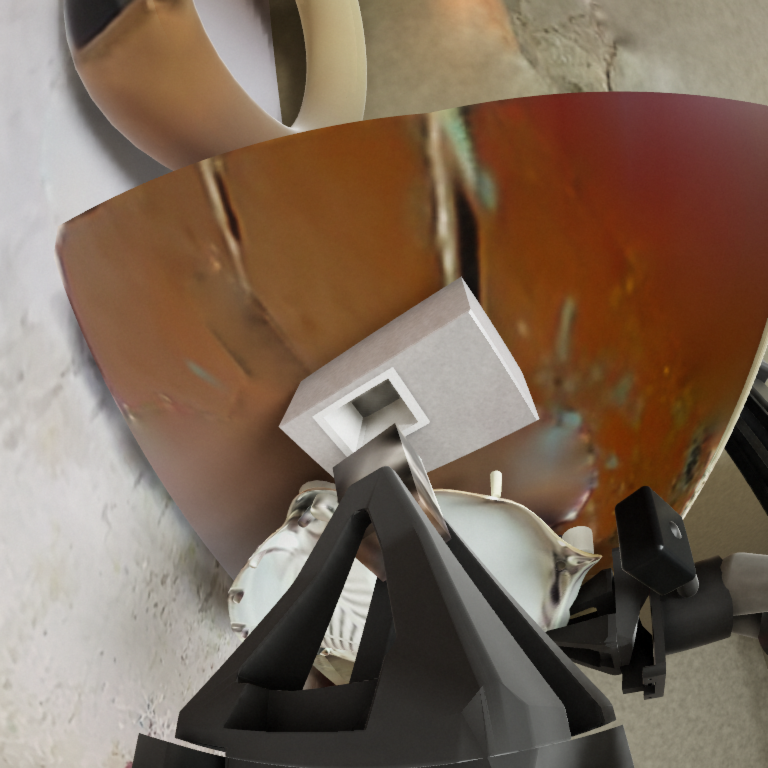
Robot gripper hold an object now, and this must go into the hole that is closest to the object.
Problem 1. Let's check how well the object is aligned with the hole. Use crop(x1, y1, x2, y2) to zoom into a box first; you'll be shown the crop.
crop(290, 320, 500, 530)
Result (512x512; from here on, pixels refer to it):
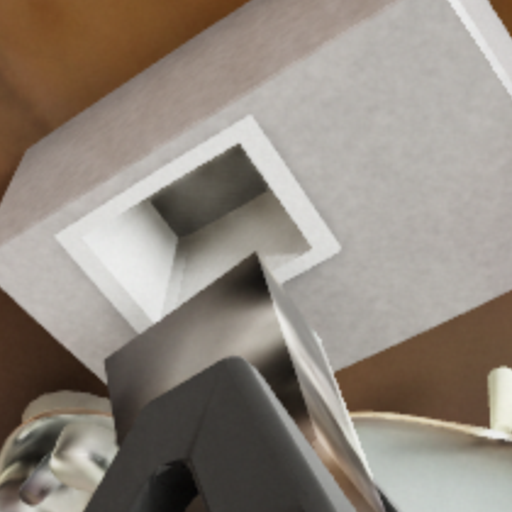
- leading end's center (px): (212, 350)
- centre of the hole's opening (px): (196, 244)
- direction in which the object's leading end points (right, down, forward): [-0.11, -0.39, 0.91]
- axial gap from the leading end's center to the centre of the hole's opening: 0.0166 m
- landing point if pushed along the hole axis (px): (224, 273)
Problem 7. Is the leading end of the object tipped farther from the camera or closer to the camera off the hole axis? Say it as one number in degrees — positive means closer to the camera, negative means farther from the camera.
-12
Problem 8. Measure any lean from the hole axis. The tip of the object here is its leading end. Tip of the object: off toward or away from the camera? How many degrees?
Away, 12°
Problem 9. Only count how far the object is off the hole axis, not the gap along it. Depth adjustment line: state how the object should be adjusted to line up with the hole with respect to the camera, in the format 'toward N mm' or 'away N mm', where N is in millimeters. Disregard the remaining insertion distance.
toward 4.7 mm
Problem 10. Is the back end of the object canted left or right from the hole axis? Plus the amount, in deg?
10° right
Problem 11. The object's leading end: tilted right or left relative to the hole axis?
left
